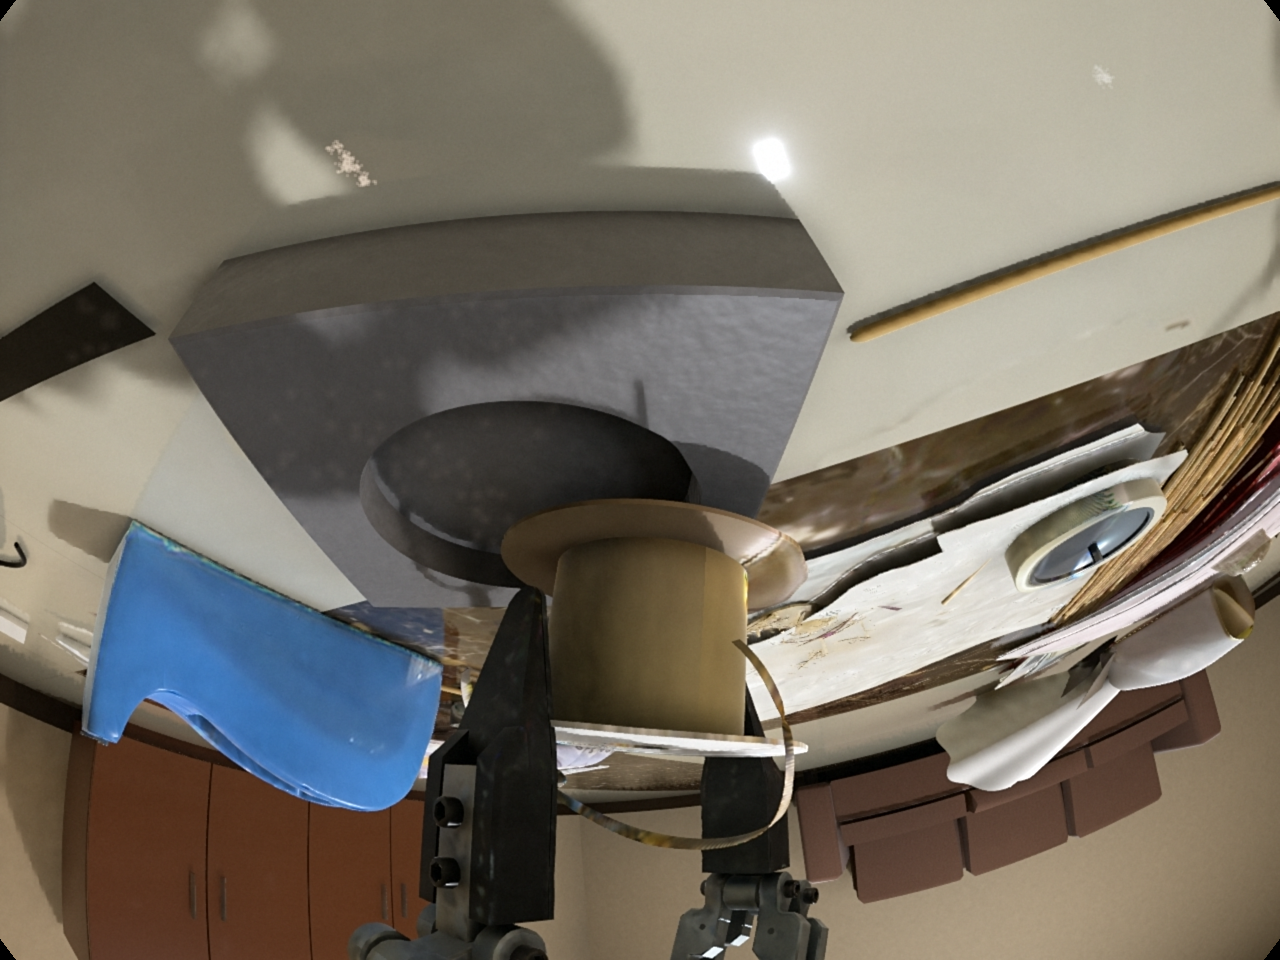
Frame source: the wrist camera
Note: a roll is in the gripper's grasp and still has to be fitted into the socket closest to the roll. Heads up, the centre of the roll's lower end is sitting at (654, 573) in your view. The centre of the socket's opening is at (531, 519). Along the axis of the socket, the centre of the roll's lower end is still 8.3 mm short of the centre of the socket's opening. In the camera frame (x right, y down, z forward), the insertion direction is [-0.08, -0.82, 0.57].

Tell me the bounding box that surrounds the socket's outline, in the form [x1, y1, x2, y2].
[360, 401, 699, 588]

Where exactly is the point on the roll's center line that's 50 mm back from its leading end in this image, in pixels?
(636, 777)

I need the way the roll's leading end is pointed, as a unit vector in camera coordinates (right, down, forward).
[0.09, -0.85, 0.51]

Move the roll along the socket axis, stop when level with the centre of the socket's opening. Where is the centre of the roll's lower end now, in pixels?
(651, 544)

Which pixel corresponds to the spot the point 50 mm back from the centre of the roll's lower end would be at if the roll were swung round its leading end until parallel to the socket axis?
(675, 776)

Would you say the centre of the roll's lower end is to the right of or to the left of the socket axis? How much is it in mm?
right, 29.1 mm

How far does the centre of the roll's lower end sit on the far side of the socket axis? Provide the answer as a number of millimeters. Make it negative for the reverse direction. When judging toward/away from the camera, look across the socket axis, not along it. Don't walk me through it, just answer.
14.5

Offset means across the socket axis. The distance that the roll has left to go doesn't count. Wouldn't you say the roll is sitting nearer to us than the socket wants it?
No

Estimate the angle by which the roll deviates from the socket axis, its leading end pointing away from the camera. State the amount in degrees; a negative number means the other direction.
-5

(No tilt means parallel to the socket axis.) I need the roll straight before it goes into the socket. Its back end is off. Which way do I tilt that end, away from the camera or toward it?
Toward the camera.
